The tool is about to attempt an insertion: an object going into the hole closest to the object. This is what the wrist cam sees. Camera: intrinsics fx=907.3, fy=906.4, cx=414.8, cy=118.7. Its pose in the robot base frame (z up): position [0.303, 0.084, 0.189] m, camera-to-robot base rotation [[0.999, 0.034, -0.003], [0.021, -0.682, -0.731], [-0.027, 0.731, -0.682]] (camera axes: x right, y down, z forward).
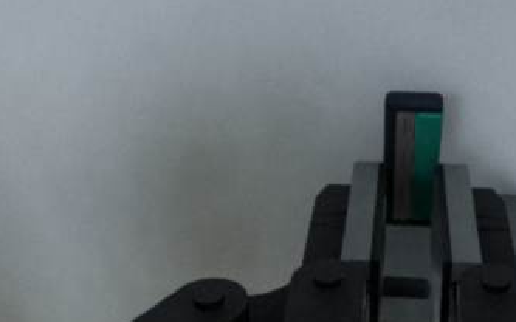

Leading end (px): (407, 218)
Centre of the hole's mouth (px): (404, 287)
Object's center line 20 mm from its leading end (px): (411, 160)
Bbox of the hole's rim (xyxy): [378, 276, 430, 299]
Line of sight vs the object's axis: 36°
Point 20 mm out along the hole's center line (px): (405, 237)
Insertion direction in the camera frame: [-0.02, 0.68, 0.73]
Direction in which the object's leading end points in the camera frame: [-0.04, 0.67, 0.74]
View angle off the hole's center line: 33°
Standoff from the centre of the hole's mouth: 21.4 mm
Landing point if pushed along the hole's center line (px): (406, 272)
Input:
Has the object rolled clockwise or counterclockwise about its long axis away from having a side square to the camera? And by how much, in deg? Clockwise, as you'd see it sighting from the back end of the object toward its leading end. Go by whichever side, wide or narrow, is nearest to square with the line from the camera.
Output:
1° counterclockwise
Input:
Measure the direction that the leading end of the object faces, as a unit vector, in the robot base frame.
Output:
[-0.02, -1.00, -0.02]
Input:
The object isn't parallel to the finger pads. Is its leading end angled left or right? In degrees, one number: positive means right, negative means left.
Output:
0
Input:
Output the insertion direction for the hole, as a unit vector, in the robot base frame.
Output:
[0.00, -1.00, 0.00]
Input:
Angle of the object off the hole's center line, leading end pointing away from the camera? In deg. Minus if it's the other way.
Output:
+1
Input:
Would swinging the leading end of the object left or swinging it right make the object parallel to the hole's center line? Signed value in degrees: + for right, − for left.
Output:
+1
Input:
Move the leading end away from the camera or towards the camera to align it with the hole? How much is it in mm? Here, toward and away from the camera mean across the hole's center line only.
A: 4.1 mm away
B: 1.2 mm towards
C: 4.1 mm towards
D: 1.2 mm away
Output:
C
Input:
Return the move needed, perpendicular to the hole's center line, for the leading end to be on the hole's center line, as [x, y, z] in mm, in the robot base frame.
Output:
[-0.3, 0.0, 4.1]
